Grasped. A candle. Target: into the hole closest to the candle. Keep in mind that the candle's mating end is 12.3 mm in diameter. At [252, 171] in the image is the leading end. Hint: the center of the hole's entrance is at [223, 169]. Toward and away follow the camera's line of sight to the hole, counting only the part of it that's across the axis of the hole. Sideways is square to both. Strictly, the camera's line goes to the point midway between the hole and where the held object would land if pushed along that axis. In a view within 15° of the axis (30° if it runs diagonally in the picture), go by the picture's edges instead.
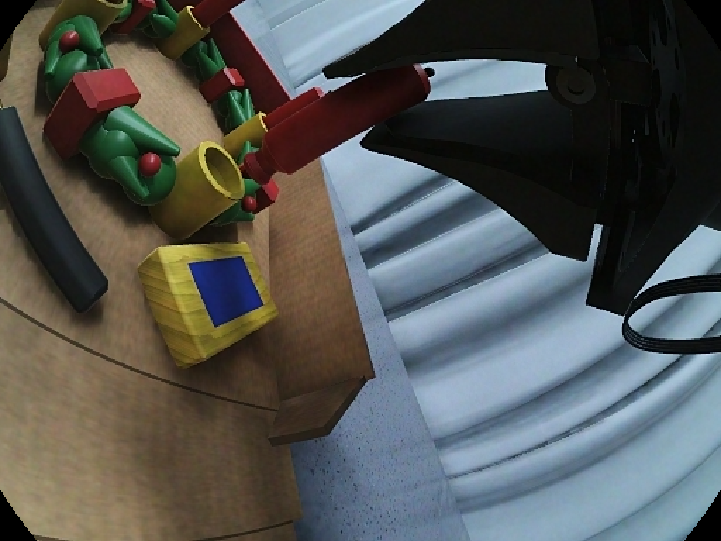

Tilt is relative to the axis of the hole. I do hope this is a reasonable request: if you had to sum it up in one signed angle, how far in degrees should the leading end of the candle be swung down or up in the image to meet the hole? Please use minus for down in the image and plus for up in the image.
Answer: +2°
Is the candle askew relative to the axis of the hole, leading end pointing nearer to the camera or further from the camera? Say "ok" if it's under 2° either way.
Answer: Nearer
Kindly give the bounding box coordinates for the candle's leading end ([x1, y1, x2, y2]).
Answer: [241, 156, 263, 186]
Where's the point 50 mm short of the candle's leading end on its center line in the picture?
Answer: [390, 89]
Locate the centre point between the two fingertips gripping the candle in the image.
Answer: [364, 96]
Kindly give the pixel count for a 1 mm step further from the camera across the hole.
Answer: 1.3
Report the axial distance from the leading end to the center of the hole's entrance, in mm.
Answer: 8.9 mm
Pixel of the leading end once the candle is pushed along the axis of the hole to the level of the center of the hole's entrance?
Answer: [232, 185]
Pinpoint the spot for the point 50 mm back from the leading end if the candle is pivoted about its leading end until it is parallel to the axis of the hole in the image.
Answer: [394, 93]
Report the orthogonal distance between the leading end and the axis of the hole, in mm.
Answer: 6.4 mm
